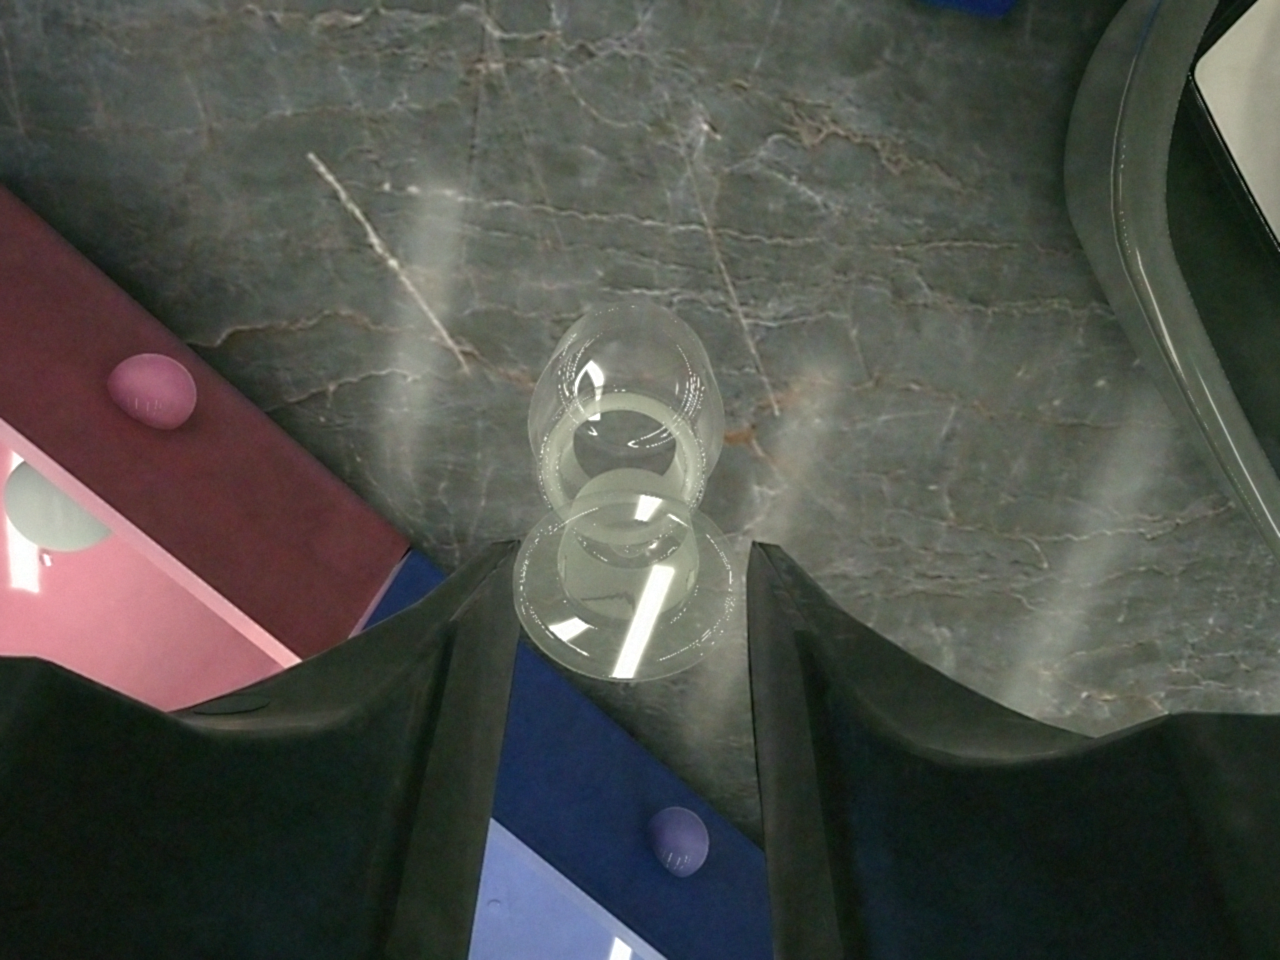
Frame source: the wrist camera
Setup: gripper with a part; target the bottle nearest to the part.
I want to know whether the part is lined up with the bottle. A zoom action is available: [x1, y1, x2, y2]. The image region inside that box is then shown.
[460, 390, 730, 660]
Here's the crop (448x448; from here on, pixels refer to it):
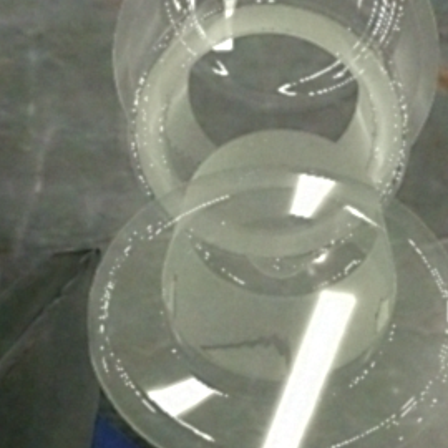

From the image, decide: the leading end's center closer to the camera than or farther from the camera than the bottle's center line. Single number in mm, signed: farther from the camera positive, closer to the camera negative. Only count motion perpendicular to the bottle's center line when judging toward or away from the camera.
+6

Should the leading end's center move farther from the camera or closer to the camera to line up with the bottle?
Closer

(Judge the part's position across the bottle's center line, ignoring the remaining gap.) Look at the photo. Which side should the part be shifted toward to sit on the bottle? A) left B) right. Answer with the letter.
A

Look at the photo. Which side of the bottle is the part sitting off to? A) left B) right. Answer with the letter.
B

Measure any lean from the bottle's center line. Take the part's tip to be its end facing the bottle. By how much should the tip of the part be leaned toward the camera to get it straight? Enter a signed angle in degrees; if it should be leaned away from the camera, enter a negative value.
-10°

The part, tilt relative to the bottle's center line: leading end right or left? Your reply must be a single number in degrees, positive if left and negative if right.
+1

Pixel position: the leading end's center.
[282, 216]

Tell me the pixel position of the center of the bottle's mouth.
[269, 134]

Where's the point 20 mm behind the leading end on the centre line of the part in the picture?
[277, 321]

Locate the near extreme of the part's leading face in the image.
[289, 128]

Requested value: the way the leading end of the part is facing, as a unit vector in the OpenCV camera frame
[0.01, -0.49, 0.87]

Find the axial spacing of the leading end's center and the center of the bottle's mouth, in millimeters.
11 mm

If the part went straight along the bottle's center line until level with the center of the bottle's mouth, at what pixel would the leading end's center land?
[284, 181]

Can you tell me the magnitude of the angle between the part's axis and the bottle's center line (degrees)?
10°
